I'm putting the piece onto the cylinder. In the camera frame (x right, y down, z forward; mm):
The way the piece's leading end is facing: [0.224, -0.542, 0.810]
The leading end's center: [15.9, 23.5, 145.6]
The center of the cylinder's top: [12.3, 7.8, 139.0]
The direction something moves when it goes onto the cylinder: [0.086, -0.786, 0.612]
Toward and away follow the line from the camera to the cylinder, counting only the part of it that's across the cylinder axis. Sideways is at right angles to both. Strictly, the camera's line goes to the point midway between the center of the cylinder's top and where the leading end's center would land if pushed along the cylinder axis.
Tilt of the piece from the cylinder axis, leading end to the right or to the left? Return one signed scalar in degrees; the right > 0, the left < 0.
+7
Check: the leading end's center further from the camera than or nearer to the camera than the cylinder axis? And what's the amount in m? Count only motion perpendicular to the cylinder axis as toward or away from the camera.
0.0151 m further
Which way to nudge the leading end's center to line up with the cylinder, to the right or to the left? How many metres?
0.0034 m left
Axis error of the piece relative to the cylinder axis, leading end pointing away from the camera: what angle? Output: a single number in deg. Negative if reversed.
+18
